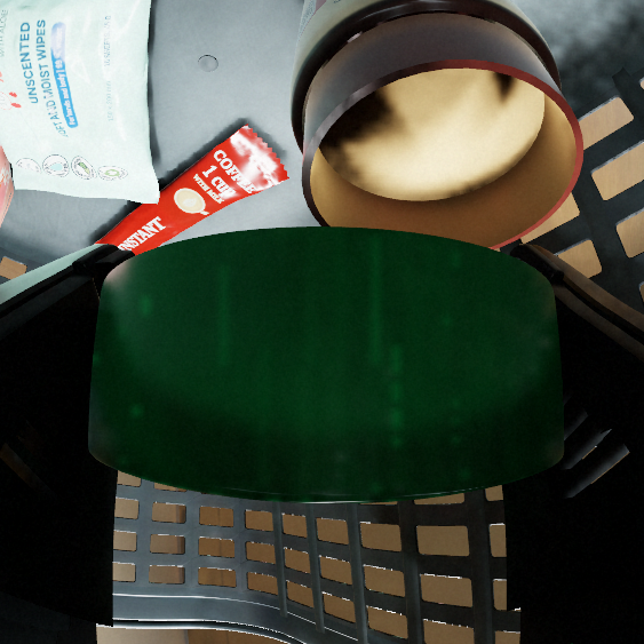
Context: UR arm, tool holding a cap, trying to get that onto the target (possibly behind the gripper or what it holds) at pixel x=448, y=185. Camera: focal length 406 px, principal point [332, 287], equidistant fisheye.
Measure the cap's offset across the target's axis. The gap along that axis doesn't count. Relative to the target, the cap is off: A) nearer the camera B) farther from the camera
A
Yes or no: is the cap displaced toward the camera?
Yes
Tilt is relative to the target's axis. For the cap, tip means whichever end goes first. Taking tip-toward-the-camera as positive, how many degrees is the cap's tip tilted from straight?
9 degrees
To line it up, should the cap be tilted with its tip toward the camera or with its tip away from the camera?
Tilt it 9° with its tip away from the camera.
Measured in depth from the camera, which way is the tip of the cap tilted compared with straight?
Toward the camera
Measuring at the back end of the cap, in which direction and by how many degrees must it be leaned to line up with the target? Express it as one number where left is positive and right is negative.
-3°
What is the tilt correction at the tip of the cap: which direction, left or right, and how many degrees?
Left, 3°
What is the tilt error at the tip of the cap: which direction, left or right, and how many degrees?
Right, 3°
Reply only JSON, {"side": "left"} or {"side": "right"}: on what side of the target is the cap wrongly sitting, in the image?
{"side": "left"}
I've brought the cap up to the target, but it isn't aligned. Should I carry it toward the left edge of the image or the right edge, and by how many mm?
The right edge, 23.7 mm
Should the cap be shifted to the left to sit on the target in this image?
No
